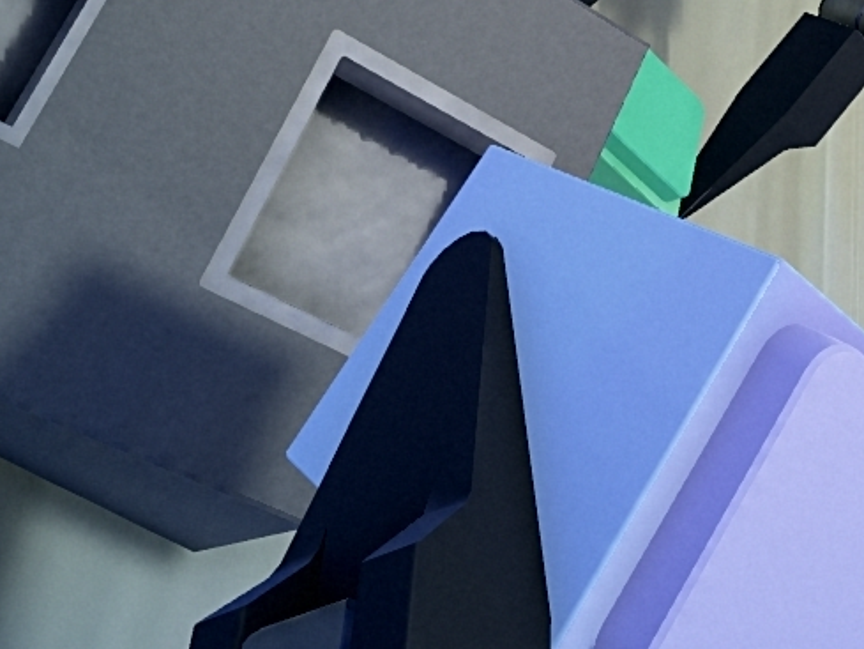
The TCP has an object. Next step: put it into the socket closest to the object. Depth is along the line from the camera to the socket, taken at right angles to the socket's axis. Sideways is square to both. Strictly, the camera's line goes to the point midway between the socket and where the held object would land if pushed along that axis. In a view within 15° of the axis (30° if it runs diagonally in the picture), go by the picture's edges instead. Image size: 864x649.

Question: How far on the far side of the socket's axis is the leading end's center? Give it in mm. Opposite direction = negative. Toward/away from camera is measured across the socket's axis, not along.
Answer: -6
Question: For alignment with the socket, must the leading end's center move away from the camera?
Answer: yes
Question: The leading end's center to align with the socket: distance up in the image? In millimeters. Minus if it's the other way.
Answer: 13
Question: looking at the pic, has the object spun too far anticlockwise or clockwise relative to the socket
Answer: clockwise
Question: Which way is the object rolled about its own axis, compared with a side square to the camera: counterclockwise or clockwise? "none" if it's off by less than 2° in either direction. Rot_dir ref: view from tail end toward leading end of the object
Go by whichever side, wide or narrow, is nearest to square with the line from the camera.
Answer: none
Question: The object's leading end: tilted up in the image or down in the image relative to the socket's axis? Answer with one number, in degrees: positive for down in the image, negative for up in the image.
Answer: -7
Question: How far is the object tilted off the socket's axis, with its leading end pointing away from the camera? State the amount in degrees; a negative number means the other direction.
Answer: -12
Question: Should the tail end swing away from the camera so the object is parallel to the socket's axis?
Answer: no
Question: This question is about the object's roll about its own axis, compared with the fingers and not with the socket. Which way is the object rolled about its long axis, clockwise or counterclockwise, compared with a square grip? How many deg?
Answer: 0°
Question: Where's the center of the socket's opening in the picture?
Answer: [388, 215]
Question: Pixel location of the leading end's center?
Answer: [509, 373]
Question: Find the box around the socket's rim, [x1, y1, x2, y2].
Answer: [226, 54, 534, 374]
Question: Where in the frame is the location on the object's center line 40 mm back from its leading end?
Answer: [811, 569]
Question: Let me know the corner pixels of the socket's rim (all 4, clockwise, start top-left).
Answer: [342, 54], [534, 162], [434, 374], [226, 274]
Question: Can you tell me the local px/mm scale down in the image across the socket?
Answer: 7.3
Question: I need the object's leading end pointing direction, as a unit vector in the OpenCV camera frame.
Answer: [-0.56, -0.11, 0.82]
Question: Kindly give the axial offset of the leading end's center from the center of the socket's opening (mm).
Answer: 66 mm
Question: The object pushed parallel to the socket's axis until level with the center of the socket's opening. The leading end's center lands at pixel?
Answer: [317, 291]
